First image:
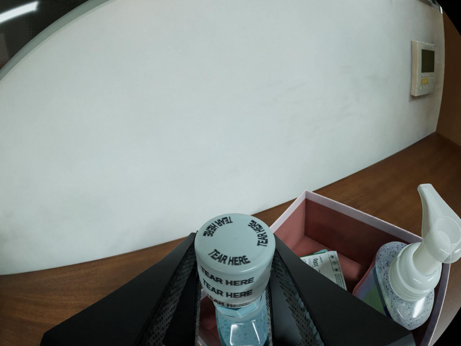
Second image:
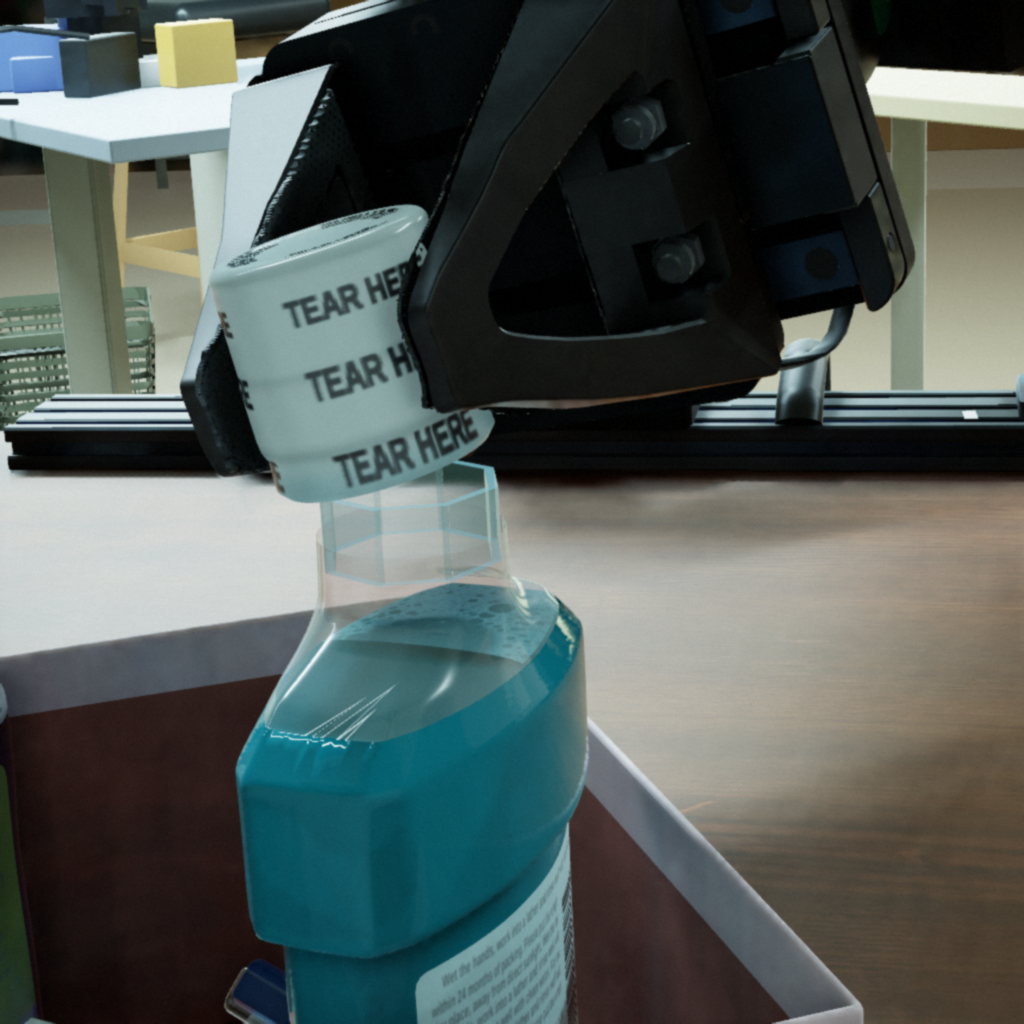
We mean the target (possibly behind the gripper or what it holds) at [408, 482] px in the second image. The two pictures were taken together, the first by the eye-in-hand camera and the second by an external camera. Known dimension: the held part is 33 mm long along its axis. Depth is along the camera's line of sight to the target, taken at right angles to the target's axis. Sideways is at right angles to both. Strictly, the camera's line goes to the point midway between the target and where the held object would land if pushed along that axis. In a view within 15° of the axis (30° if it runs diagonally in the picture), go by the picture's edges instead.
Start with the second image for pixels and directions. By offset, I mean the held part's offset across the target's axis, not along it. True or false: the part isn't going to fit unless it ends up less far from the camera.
False

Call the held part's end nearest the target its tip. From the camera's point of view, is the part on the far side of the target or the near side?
The near side

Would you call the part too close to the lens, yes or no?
Yes

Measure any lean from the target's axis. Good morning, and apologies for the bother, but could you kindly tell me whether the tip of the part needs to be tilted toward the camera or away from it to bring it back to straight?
Away

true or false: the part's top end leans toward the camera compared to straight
false

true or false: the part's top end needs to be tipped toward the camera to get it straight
true

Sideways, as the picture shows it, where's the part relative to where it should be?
Too far left

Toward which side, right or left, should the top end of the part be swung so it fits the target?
right
